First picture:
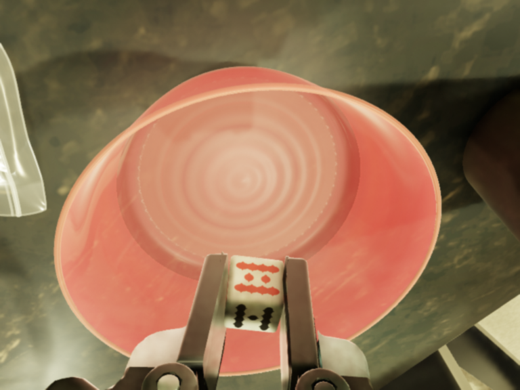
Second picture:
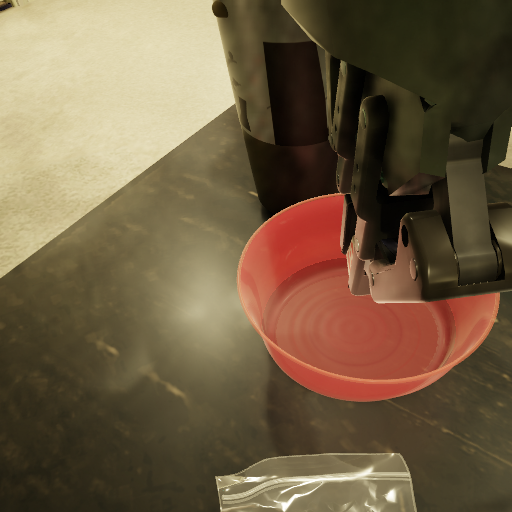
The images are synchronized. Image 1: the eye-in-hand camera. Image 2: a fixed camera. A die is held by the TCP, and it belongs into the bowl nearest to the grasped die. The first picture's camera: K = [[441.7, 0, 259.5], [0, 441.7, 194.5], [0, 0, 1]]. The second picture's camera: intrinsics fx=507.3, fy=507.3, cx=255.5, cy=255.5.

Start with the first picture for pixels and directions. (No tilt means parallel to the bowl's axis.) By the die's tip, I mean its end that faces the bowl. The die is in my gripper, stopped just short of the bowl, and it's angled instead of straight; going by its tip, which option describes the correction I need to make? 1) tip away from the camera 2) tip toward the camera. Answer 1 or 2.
1

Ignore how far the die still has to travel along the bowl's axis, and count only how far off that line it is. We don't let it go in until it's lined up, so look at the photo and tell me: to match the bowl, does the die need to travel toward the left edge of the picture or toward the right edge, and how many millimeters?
Toward the right edge, 1.7 mm

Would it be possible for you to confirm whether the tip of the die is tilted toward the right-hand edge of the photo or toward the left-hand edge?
It is tilted toward the right-hand edge.

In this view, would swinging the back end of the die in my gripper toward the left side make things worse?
Yes

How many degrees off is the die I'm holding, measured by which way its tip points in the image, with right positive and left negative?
13°
